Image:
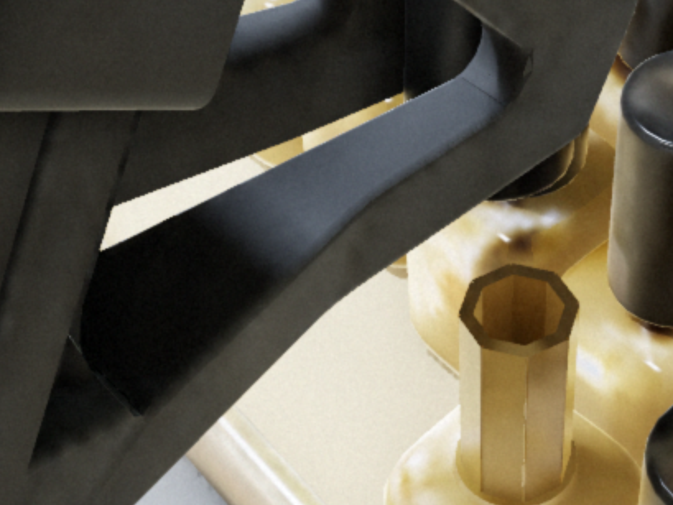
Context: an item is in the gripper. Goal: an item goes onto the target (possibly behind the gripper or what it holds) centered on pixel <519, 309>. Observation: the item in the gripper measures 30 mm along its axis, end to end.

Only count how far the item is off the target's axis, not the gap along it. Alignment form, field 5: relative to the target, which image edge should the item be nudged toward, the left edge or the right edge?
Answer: Right edge
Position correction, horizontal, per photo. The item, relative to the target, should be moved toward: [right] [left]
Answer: Right
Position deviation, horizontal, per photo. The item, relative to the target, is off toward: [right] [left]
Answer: Left
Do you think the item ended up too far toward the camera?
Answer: No
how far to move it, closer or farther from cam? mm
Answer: closer, 5 mm
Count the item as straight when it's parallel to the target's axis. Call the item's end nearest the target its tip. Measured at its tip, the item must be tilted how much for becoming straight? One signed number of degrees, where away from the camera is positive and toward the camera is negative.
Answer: +9°
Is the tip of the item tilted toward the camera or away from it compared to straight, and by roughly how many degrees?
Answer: Toward the camera, 9°
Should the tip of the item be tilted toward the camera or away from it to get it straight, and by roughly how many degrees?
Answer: Away from the camera, 9°
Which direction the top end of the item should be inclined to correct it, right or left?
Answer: It should be inclined to the left.
